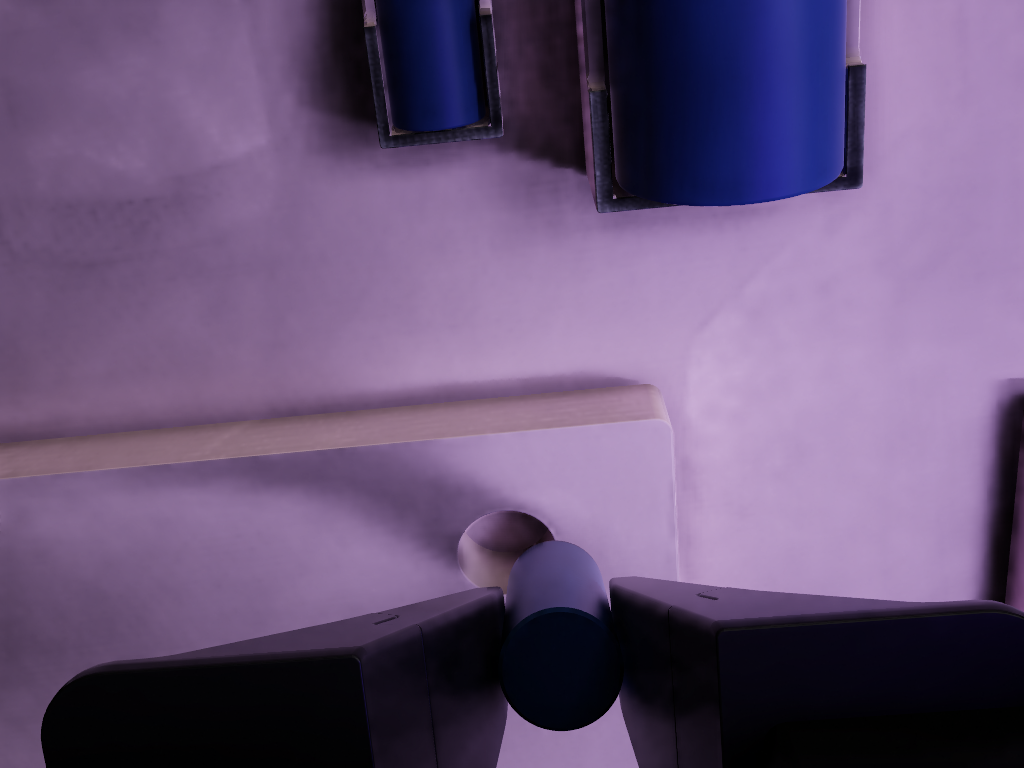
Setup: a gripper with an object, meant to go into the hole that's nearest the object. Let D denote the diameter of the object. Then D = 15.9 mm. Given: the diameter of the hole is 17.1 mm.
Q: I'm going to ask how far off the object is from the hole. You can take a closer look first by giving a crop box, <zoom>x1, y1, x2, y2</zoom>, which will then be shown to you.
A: <zoom>330, 298, 800, 768</zoom>
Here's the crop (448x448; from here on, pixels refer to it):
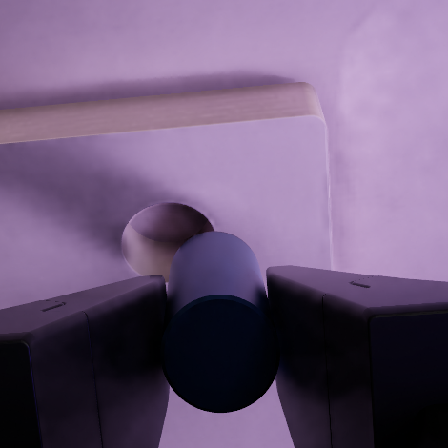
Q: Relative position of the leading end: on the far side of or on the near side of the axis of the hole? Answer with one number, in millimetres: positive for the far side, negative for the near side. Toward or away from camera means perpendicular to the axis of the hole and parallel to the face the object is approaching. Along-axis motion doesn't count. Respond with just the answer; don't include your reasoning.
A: -0.5
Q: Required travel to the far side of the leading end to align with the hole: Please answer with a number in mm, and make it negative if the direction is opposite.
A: +0.5
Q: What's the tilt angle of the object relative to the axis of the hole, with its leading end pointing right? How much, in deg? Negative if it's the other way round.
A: +1
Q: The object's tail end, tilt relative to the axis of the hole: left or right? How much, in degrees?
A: left, 1 degree
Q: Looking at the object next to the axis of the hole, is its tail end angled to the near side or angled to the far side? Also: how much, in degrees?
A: near side, 23 degrees
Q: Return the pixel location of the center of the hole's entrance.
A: x=168, y=243
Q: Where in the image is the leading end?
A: x=214, y=275
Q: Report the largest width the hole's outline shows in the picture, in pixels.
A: 93 px
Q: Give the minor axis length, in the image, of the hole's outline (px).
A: 79 px
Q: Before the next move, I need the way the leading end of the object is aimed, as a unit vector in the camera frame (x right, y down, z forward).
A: [0.02, -0.04, 1.00]
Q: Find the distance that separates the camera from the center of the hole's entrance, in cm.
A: 21.6 cm
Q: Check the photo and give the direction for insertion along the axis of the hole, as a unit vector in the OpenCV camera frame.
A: [-0.02, -0.43, 0.90]
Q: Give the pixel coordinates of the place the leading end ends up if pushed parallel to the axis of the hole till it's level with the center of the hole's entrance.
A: x=211, y=238
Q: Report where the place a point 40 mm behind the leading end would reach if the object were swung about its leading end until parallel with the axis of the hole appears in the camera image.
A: x=228, y=436
